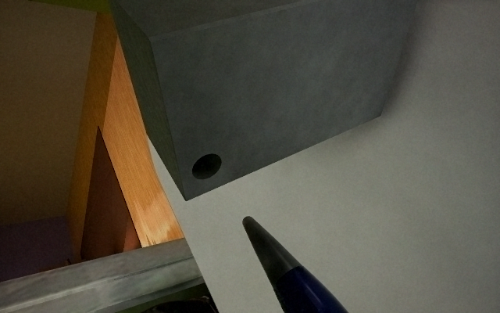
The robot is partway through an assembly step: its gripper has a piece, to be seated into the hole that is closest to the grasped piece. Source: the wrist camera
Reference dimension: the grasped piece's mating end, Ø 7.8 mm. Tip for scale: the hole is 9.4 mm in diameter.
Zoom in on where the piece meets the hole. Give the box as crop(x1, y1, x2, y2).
crop(140, 100, 350, 310)
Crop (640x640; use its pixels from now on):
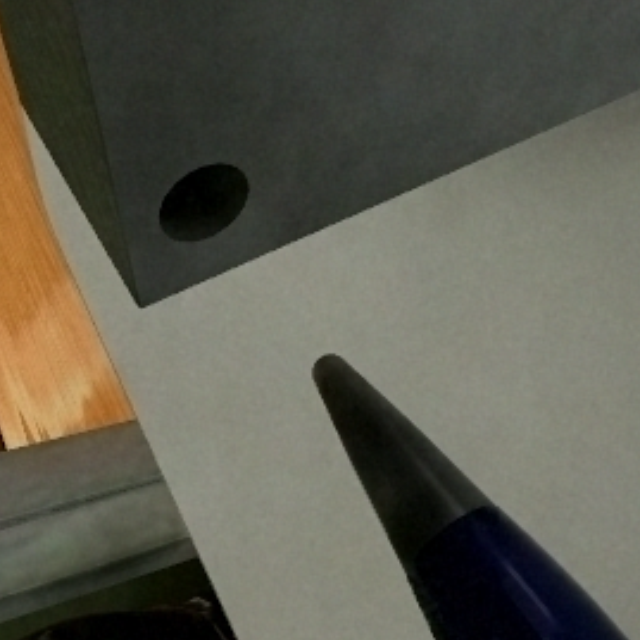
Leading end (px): (323, 363)
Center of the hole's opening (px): (204, 203)
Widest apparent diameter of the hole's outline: 99 px
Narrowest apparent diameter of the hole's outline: 66 px
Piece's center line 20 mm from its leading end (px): (464, 557)
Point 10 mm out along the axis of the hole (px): (253, 272)
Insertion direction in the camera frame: [-0.51, -0.59, 0.62]
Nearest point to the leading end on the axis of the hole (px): (309, 352)
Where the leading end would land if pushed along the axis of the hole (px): (219, 216)
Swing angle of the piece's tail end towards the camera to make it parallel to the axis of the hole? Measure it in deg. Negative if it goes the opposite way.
1
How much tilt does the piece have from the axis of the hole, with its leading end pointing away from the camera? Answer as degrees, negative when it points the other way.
-1
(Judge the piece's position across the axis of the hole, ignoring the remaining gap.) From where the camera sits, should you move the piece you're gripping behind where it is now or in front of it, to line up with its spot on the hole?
In front
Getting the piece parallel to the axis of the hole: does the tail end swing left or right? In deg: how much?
0 degrees
